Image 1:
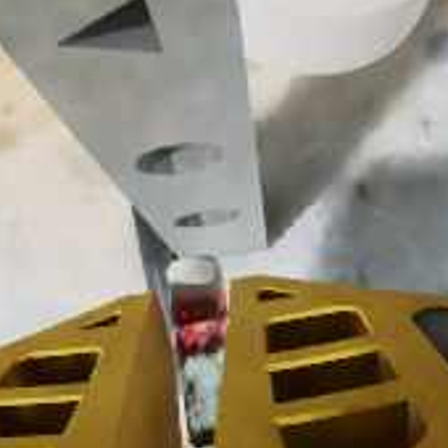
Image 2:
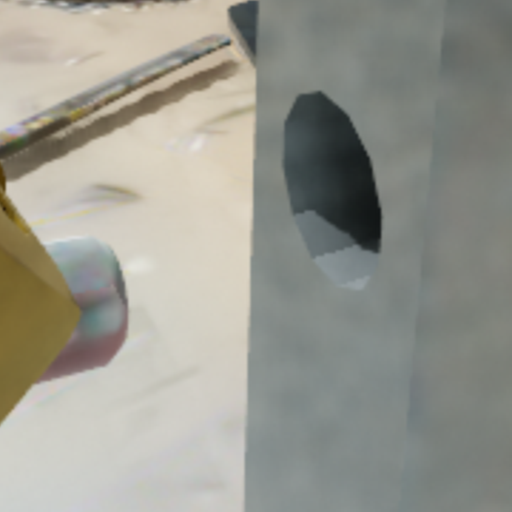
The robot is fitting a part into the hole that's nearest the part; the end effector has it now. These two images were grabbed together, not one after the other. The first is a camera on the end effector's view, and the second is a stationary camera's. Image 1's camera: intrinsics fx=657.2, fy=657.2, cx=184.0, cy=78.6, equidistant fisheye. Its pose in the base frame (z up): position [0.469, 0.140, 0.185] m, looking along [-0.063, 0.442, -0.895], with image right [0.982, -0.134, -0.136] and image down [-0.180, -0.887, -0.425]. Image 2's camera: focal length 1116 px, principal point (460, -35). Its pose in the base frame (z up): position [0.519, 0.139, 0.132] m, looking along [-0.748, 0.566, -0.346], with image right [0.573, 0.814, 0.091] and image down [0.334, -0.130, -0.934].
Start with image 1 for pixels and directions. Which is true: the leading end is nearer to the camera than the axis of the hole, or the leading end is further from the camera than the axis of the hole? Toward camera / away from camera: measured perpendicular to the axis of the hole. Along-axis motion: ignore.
further

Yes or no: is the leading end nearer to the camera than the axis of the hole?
no

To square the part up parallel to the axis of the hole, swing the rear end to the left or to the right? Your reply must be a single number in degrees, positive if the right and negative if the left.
0

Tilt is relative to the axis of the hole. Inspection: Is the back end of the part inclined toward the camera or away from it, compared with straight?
The back end is inclined 5° toward the camera.

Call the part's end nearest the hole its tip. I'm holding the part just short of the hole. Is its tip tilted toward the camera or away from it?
Away from the camera.
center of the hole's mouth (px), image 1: (179, 160)
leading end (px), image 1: (193, 261)
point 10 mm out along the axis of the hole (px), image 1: (188, 222)
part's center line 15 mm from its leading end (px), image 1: (206, 357)
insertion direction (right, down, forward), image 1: [-0.13, -0.89, 0.44]
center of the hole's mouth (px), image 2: (328, 189)
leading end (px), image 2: (109, 295)
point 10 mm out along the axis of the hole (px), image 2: (194, 227)
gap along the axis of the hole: 15.5 mm
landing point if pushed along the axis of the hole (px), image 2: (323, 231)
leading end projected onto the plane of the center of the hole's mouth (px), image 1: (180, 167)

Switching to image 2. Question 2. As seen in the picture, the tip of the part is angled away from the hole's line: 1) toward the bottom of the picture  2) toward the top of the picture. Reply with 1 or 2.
1

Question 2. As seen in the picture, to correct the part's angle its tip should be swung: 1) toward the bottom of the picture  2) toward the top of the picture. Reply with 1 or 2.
2
